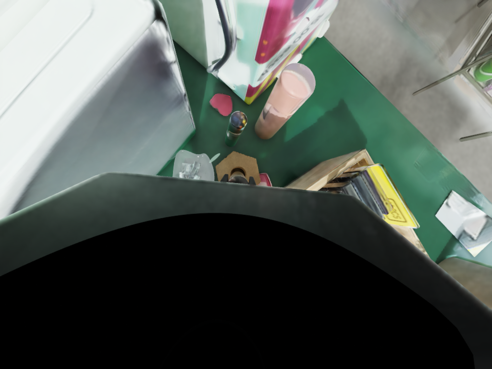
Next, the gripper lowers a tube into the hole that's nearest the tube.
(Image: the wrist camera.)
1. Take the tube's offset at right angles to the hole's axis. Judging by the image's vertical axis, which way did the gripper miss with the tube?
Down

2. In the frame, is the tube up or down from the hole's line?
It's down from the line in the frame.

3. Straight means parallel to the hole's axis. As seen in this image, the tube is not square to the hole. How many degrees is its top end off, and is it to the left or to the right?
4 degrees, to the left

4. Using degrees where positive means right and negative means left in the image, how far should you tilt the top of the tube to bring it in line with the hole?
4°

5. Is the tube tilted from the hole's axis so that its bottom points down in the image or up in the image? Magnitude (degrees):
8° up

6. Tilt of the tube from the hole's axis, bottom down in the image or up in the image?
Up

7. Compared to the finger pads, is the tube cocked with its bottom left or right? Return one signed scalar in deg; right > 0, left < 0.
-1

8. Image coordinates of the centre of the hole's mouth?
[238, 174]

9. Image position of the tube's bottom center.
[237, 178]

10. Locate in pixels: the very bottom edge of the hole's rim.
[238, 182]

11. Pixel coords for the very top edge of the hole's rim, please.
[238, 166]

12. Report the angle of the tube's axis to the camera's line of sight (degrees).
5

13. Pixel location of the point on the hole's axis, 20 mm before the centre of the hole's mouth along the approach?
[239, 173]

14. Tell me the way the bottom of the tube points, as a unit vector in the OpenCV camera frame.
[-0.05, -0.12, 0.99]

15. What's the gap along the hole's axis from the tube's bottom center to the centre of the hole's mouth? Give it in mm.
Hard to tell from nearly end-on: about 7 to 33 mm. A look from the side would help.

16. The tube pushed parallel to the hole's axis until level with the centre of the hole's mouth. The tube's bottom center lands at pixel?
[237, 178]
